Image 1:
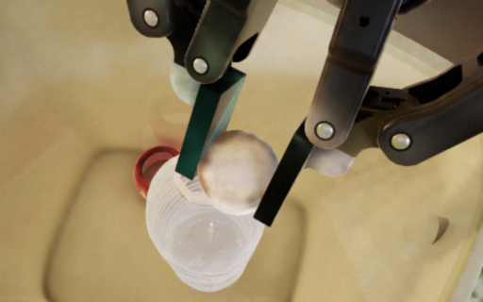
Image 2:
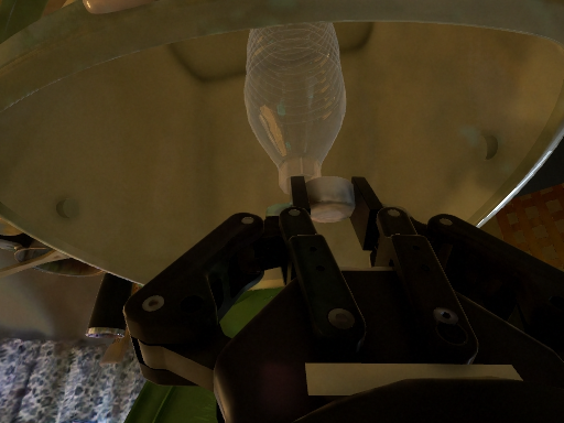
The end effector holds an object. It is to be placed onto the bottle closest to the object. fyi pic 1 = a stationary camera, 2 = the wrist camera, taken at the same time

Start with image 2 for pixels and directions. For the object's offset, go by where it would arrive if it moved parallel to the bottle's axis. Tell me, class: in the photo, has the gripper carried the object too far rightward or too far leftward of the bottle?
It has carried it too far rightward.
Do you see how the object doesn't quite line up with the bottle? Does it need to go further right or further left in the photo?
It needs to go further left.
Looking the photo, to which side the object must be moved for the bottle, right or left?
Left
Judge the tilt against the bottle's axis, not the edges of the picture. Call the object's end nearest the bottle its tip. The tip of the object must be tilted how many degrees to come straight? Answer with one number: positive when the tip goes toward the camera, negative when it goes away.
-4°
